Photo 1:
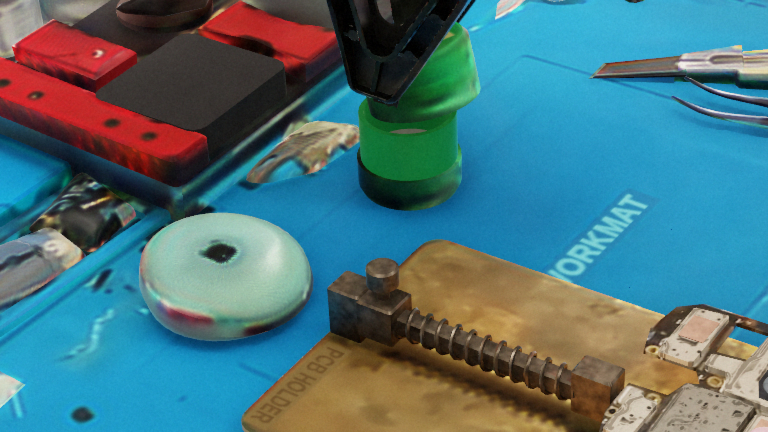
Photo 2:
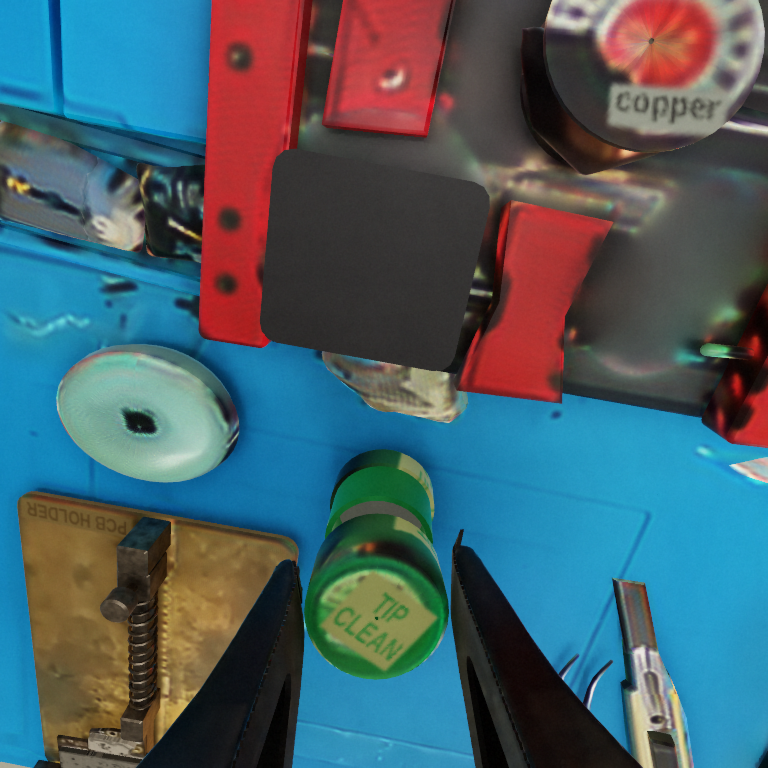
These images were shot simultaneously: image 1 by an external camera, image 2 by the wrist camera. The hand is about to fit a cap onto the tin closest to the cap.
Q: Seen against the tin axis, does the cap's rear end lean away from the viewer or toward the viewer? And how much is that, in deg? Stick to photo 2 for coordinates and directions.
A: toward, 13°
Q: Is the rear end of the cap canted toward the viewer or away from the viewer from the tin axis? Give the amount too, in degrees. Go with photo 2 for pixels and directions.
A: toward, 13°
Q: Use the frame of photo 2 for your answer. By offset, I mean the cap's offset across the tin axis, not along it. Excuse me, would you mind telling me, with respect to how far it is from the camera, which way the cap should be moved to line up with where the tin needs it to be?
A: Nearer the camera
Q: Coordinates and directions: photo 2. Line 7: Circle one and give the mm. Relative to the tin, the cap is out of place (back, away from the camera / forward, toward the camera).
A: Back, away from the camera, 5.2 mm
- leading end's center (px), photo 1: (424, 98)
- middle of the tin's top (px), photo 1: (407, 110)
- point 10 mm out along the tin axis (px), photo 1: (406, 77)
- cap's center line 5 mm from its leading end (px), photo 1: (420, 81)
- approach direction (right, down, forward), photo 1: [0.04, 0.82, 0.57]
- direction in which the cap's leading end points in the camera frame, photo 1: [0.22, 0.88, 0.43]
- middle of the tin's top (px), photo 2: (378, 542)
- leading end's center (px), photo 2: (376, 574)
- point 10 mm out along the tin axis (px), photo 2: (375, 571)
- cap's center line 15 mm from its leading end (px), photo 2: (376, 612)
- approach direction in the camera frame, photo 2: [0.05, -0.33, 0.94]
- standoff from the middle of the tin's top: 4.8 mm
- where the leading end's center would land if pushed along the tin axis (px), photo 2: (378, 560)
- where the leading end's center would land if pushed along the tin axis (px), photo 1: (425, 113)
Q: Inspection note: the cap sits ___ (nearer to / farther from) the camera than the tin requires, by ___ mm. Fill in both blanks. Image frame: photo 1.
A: Nearer to, 2.2 mm
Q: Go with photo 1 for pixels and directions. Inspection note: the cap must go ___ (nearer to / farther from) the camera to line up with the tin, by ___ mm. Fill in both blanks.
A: Farther from, 2.2 mm
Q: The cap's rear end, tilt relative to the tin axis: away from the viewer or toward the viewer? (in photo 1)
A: away
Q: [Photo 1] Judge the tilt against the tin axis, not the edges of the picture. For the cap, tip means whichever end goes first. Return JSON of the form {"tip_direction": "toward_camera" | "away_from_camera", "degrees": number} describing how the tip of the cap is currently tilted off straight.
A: {"tip_direction": "toward_camera", "degrees": 9}
